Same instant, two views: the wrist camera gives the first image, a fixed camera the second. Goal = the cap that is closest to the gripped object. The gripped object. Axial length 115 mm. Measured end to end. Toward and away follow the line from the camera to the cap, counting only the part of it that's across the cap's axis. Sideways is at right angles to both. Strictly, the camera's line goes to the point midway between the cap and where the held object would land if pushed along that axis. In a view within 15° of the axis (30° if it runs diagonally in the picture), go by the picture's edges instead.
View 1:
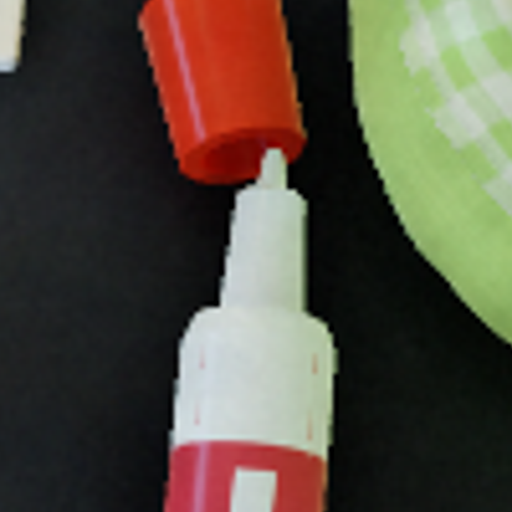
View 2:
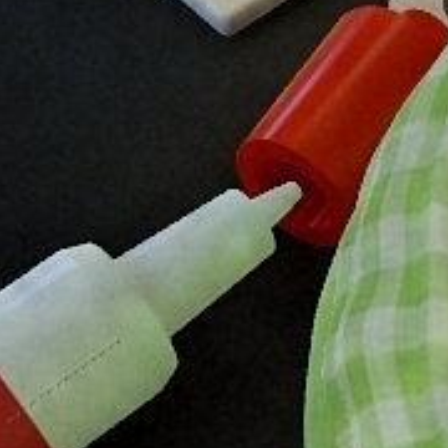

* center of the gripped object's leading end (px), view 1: (274, 151)
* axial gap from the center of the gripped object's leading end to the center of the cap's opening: 0.003 m

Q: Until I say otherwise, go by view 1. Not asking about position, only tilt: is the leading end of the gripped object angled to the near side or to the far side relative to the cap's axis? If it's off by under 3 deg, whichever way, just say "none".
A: none
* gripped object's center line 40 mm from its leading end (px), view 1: (247, 473)
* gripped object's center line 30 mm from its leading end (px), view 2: (72, 348)
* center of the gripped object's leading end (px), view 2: (297, 188)
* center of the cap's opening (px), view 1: (242, 155)
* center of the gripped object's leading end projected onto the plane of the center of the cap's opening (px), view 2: (313, 169)

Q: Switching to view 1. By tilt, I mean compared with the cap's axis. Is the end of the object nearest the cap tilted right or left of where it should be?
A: right

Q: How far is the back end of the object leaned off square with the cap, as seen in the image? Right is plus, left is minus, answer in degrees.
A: -16°
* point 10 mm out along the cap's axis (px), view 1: (259, 227)

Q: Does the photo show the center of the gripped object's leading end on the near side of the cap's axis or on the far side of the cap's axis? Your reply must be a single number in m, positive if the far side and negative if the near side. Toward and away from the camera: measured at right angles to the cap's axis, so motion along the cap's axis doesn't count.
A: -0.006

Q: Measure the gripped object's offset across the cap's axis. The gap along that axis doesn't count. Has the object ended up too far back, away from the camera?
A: No
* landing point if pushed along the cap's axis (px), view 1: (269, 129)
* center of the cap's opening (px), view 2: (292, 195)
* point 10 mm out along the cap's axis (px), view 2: (240, 255)

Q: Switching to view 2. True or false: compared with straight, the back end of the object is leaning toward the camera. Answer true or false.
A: false

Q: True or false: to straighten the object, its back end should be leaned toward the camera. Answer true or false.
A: true
